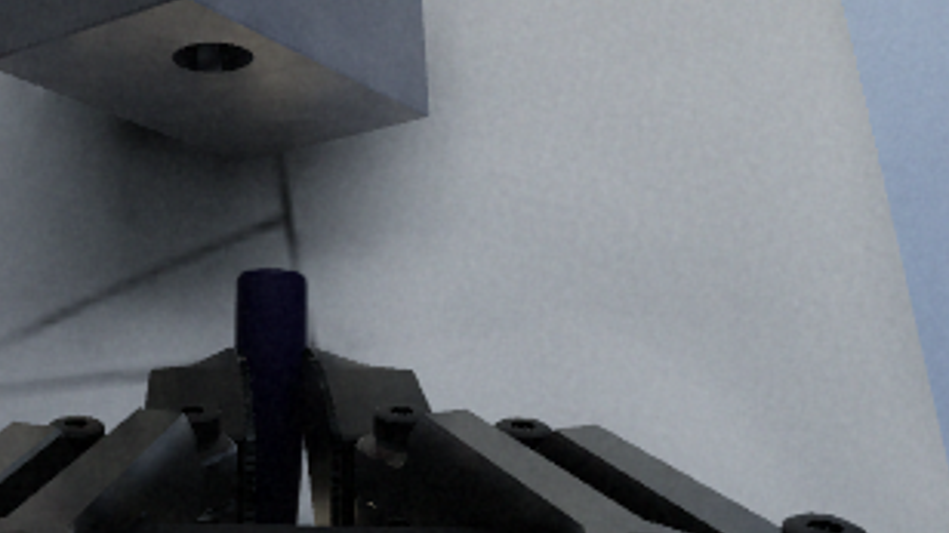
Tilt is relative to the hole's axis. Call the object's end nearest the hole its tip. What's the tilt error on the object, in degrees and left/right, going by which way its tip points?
2° right
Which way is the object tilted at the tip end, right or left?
Right
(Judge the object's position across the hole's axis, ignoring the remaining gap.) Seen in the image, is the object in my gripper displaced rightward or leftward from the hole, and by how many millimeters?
Rightward, 8.8 mm
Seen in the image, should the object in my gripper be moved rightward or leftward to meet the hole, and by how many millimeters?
Leftward, 8.8 mm
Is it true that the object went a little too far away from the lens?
Yes
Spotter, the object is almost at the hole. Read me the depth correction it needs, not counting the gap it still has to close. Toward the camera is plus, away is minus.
+5.9 mm
